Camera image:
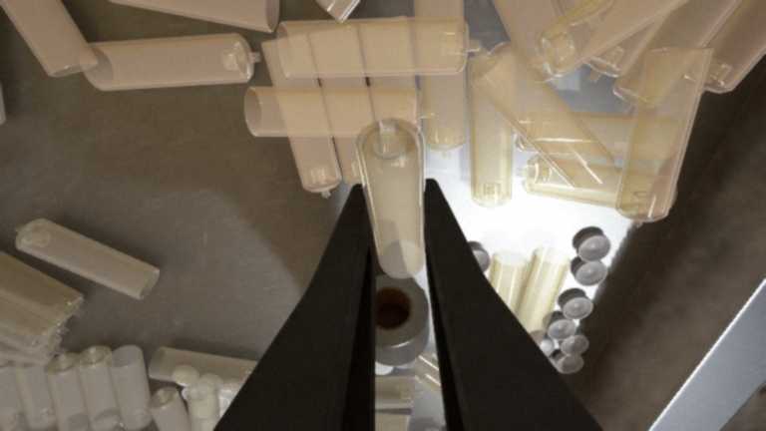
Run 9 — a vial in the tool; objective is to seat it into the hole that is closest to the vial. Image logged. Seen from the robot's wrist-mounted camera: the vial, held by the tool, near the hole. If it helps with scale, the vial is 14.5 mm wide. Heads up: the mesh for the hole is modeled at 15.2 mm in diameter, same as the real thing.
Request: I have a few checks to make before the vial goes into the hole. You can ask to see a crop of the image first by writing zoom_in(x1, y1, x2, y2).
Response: zoom_in(310, 60, 630, 380)
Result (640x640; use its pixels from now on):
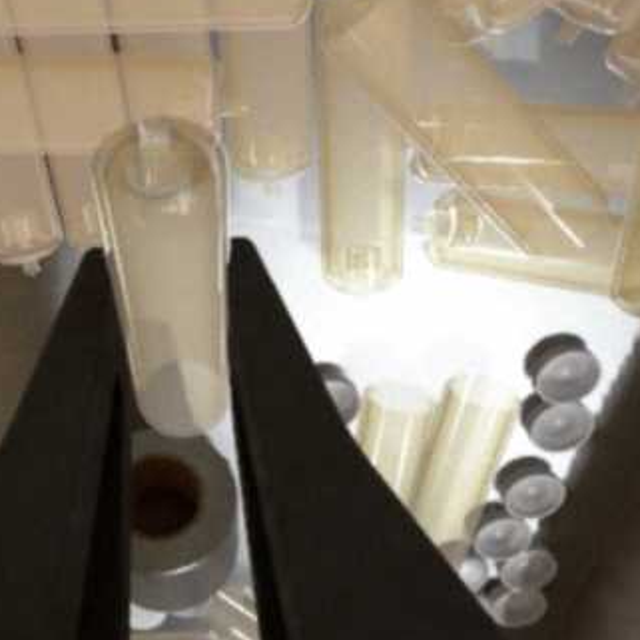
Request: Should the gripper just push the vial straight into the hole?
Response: Not yet. Tilt the vial's back end 4° away from the camera, pivoting on its leading end. Shift the vial 6.8 mm left and 3.3 mm toward the camera. Then push it straight in.
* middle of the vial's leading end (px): (183, 395)
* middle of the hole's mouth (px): (158, 495)
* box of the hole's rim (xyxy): [116, 457, 200, 535]
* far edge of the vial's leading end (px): (176, 356)
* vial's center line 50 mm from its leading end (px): (155, 152)
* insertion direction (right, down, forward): [0.10, 0.63, 0.77]
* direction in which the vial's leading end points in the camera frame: [0.10, 0.57, 0.81]
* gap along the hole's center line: 25.8 mm
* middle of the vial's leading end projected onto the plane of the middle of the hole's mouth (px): (192, 472)
